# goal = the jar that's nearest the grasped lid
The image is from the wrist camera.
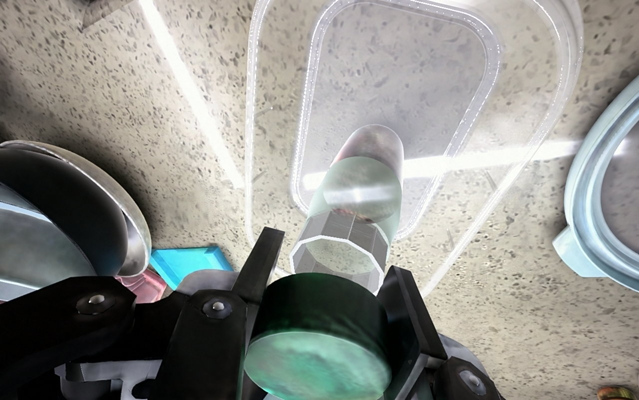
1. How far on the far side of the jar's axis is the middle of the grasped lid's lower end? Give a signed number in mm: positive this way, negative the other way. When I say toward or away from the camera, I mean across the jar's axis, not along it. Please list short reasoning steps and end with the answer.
Leading end at (321, 318), jar at (334, 272)
Gap along the axis ≈ 18.8 mm
Pushed straight on, it lands at (335, 272)
Its miss has a component of 0.3 px toward the camera
Scale that way ≈ 1.74 px/mm
Offset = 0.3 / 1.74 = 0.2 mm
Answer: -0.2
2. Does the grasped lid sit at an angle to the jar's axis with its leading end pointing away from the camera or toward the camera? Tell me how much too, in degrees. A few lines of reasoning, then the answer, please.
If it were straight, the grasped lid would be seen about 60° from end-on
It's seen about 56° from end-on
Its rear end leans 60 - 56 = 4° toward the camera, so its leading end points away from the camera
Answer: 4 deg away
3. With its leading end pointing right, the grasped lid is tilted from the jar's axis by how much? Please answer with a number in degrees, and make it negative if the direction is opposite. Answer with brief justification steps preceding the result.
Leading end at (321, 318)
10 mm back along its center line: (317, 348)
If it were straight, that would be at (311, 348)
The difference has a component of 5.3 px right
At about 3.51 px/mm, that's 5.3 / 3.51 = 1.5 mm
Its rear end leans asin(1.5 / 10) = 9° that way, so its leading end points left
Answer: -9
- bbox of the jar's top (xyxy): [289, 235, 383, 304]
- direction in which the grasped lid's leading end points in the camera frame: [0.12, -0.53, 0.84]
